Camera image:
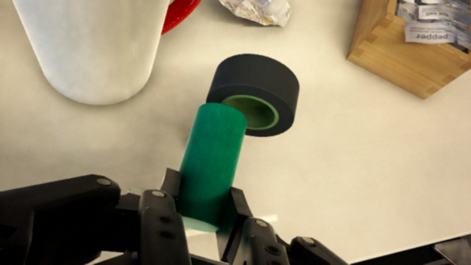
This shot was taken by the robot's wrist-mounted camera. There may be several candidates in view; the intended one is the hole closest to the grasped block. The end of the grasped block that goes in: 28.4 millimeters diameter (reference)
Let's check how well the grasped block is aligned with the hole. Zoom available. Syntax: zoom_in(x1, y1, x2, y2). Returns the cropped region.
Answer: zoom_in(170, 30, 370, 230)
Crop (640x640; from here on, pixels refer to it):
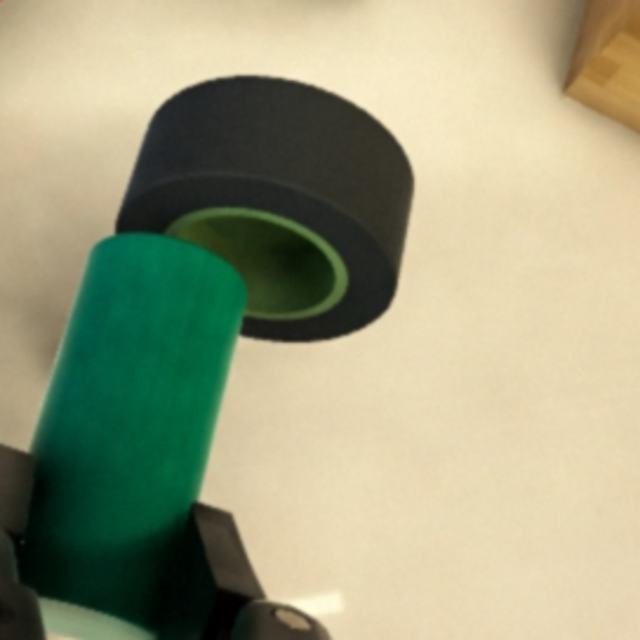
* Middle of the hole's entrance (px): (253, 267)
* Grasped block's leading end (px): (168, 275)
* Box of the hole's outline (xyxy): [172, 215, 335, 313]
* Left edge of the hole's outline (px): (172, 244)
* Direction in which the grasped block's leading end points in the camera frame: [0.22, -0.87, 0.44]
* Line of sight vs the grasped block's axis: 62°
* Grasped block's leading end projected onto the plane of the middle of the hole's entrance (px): (175, 250)
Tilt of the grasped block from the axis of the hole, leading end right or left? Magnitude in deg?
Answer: Left, 1°
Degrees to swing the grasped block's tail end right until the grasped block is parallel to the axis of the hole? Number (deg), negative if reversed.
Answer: -1
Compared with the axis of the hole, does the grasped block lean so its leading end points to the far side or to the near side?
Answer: Near side
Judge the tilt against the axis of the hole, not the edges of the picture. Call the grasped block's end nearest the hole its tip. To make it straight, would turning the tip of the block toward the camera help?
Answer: No
